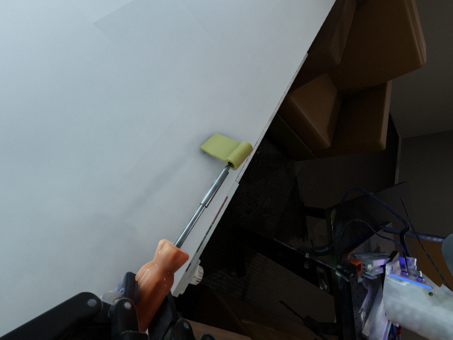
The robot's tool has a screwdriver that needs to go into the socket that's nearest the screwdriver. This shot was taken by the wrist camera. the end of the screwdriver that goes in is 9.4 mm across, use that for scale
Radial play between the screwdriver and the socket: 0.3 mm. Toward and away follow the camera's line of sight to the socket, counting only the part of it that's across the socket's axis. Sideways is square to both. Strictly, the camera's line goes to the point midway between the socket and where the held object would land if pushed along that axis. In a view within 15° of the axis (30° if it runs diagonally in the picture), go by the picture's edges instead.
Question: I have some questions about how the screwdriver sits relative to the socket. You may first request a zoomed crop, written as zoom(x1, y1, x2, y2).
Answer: zoom(160, 140, 260, 240)
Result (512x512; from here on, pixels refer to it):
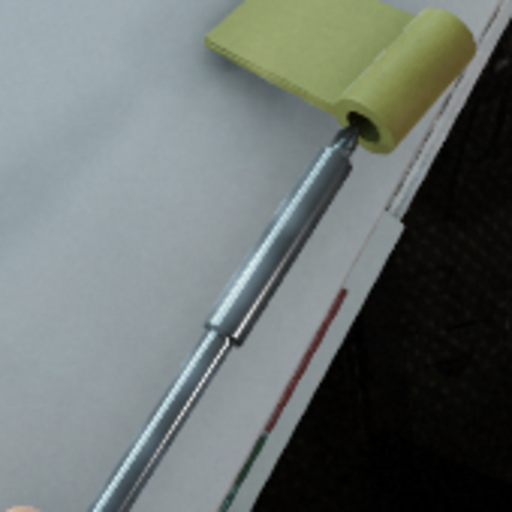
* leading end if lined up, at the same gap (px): (363, 127)
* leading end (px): (358, 123)
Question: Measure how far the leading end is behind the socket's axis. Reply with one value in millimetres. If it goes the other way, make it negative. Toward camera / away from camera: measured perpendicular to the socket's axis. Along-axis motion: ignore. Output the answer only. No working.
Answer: -0.1
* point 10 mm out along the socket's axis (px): (337, 155)
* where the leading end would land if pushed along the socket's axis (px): (358, 122)
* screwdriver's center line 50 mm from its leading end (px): (244, 299)
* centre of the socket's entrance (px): (363, 127)
